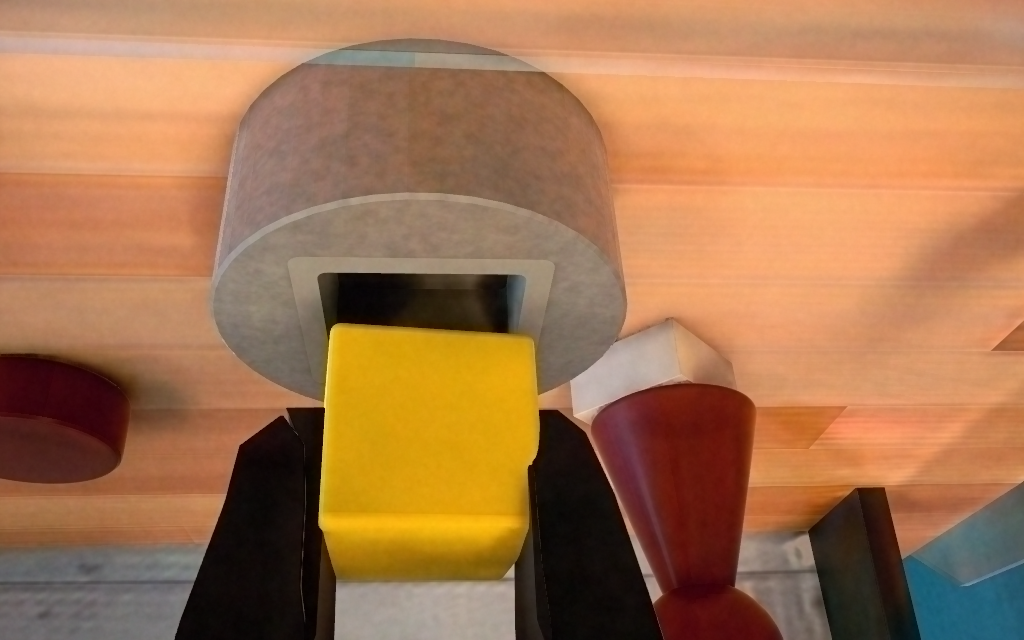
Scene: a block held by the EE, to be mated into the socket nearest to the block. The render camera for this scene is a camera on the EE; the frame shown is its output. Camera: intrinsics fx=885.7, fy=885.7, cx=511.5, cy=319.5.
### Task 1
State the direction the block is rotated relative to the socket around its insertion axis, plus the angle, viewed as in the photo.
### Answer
clockwise, 7°

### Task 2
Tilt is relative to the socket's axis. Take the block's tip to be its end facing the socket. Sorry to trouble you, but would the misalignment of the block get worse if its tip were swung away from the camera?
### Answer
No

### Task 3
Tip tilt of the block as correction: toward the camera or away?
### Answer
As correction, the tip should be tilted 2° away from the camera.

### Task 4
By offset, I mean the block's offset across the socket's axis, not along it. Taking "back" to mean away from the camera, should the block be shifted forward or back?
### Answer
forward

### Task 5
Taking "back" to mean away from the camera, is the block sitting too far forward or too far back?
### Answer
too far back
